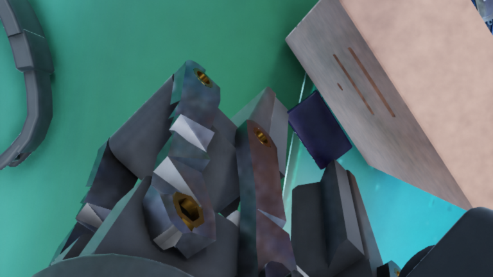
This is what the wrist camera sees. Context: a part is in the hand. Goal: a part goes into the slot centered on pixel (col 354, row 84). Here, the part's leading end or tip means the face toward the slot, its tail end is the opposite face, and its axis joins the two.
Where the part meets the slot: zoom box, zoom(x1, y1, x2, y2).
zoom(280, 20, 440, 180)
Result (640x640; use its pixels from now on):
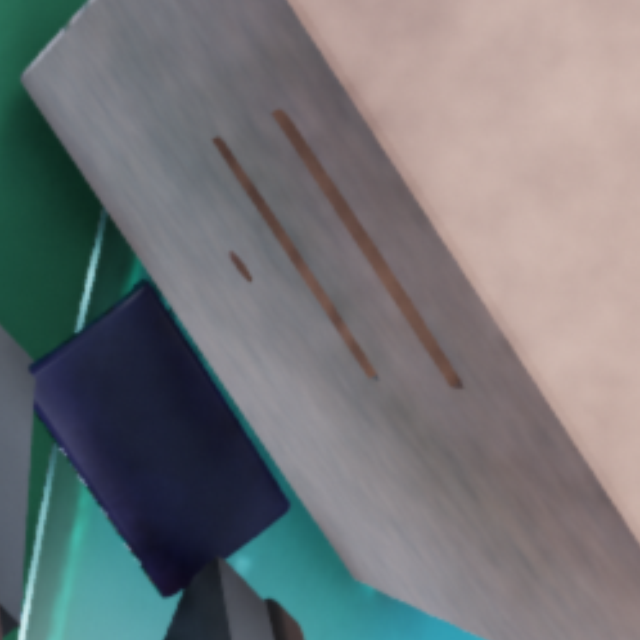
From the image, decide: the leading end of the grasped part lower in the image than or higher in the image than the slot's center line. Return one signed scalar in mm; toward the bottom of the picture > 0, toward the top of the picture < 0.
6.9
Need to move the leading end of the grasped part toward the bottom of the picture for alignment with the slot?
no
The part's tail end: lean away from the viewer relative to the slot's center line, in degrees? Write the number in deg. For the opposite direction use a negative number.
0
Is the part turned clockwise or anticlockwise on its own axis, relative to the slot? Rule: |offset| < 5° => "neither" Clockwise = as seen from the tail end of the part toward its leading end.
clockwise
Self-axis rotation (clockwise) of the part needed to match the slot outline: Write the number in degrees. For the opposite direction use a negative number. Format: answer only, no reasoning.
-15
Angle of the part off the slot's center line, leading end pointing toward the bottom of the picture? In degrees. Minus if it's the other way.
-2
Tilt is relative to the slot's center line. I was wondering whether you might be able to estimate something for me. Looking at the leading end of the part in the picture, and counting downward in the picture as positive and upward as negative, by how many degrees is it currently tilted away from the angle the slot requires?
-2°
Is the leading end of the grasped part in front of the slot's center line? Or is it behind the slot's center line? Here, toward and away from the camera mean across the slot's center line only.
in front
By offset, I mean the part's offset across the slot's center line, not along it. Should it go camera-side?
No.
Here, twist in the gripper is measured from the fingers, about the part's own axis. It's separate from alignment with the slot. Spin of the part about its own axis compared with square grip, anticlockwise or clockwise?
clockwise
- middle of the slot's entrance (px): [296, 259]
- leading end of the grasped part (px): [221, 397]
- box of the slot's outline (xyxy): [211, 136, 379, 380]
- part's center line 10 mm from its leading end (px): [136, 459]
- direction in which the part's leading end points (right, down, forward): [0.81, -0.59, -0.01]
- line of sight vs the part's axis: 80°
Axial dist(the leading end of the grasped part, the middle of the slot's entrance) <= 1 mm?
no
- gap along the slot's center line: 15.2 mm
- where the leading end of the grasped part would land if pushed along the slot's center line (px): [355, 305]
